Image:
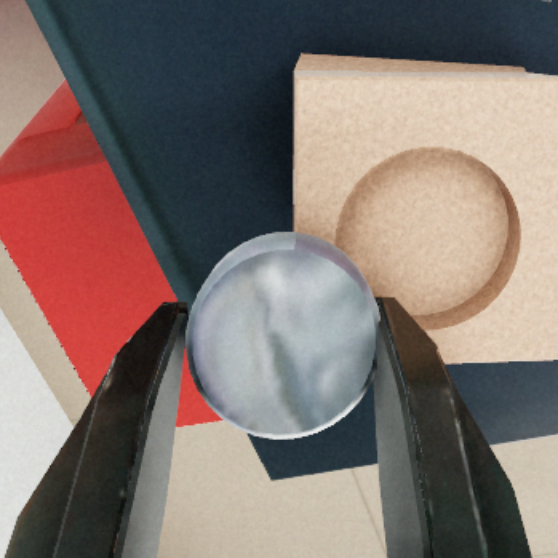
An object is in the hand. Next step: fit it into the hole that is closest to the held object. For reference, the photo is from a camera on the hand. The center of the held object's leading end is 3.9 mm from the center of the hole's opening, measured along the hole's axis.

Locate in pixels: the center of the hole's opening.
(429, 240)

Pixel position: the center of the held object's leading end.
(285, 320)

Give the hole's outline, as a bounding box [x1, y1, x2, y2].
[335, 147, 520, 330]

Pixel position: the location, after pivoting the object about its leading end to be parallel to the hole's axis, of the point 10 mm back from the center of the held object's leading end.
(285, 343)

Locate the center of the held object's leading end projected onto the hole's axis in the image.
(433, 245)

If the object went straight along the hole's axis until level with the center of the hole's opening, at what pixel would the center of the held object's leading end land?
(285, 312)

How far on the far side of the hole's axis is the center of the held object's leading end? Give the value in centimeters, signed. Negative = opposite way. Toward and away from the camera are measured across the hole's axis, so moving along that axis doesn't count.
+0.56

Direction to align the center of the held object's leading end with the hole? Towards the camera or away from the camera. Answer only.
towards

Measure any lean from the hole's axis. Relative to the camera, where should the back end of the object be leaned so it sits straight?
Away from the camera

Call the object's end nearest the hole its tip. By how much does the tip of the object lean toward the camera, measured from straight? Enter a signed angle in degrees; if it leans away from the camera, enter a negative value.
-8°
